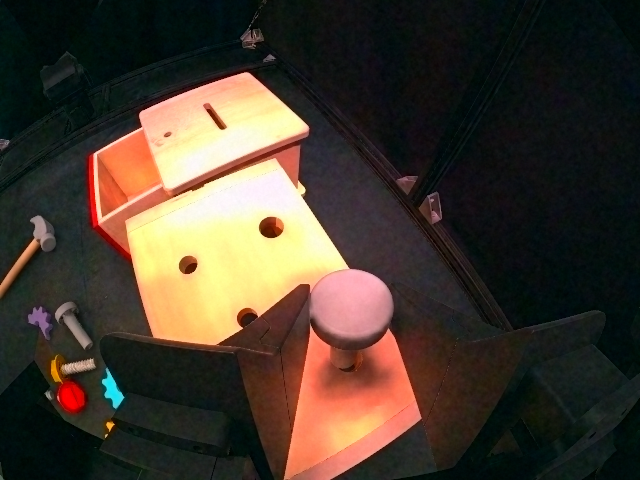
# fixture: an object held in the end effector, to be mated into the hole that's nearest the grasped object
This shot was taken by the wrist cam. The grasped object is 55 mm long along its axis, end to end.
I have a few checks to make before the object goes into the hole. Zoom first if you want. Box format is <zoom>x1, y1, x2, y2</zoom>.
<zoom>300, 310, 400, 410</zoom>
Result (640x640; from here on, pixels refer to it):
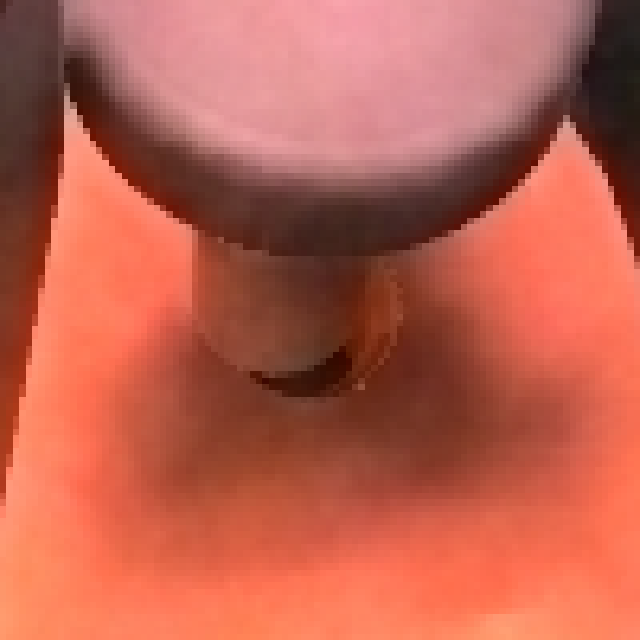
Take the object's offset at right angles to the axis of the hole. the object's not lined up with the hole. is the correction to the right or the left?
to the right
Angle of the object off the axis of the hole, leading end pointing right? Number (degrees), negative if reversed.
6
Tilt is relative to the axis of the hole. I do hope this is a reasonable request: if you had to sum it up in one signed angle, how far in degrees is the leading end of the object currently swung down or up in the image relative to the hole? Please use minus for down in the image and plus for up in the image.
-18°
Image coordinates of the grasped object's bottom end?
(274, 300)
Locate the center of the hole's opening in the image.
(313, 309)
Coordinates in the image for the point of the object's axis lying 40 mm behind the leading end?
(313, 64)
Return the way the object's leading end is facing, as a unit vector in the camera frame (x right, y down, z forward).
[0.00, 0.73, 0.68]
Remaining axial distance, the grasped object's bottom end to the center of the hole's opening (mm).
Can't tell exactly from nearly end-on: about 0 to 8 mm. A look from the side would settle it.
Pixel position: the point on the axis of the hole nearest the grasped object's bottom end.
(324, 305)
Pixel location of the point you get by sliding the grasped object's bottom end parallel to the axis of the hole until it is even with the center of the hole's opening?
(264, 304)
